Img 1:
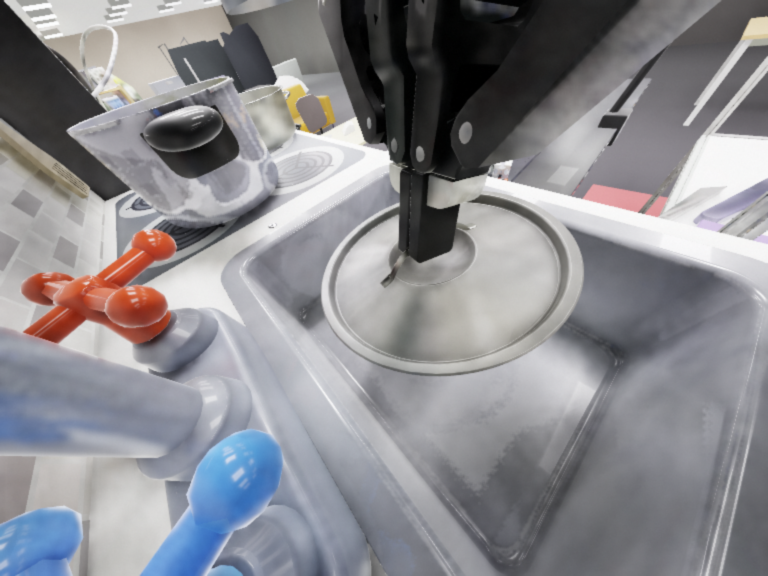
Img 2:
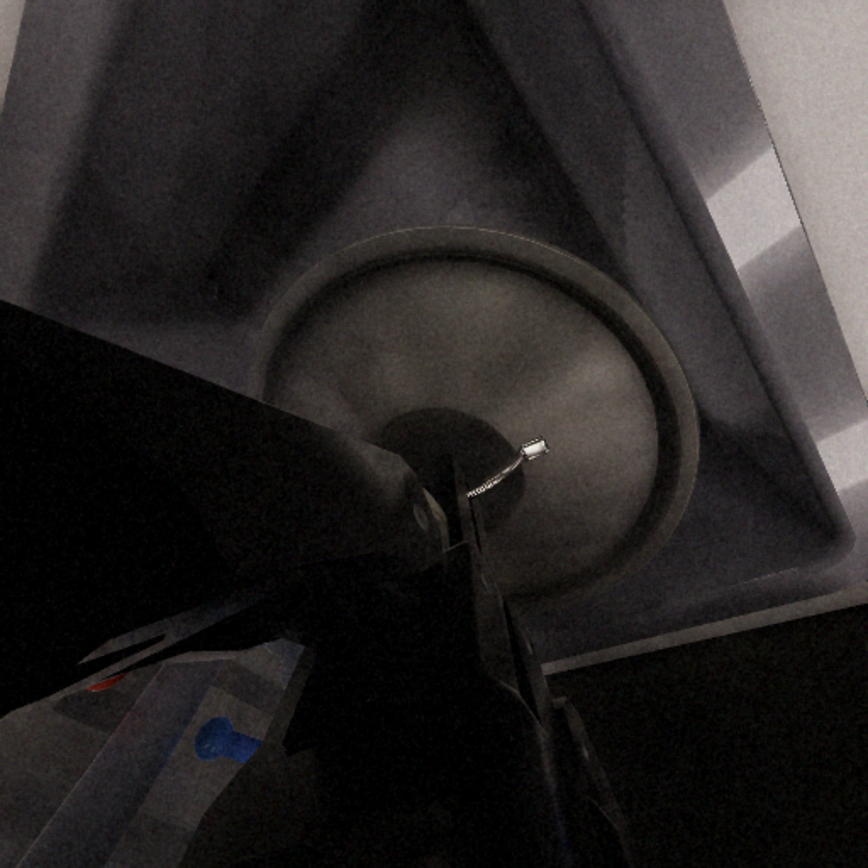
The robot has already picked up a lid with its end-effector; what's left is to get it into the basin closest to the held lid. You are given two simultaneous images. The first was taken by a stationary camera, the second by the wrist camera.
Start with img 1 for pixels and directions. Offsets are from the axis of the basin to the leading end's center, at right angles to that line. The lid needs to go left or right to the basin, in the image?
Left
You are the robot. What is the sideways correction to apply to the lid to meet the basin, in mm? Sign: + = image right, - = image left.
-2 mm
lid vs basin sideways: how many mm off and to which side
2 mm, right
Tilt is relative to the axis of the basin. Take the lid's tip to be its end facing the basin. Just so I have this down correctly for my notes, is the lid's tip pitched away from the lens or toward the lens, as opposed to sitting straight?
Toward
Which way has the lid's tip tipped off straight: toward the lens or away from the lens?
Toward the lens, by 2°.
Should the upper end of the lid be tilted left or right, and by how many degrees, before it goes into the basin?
Right, 6 degrees
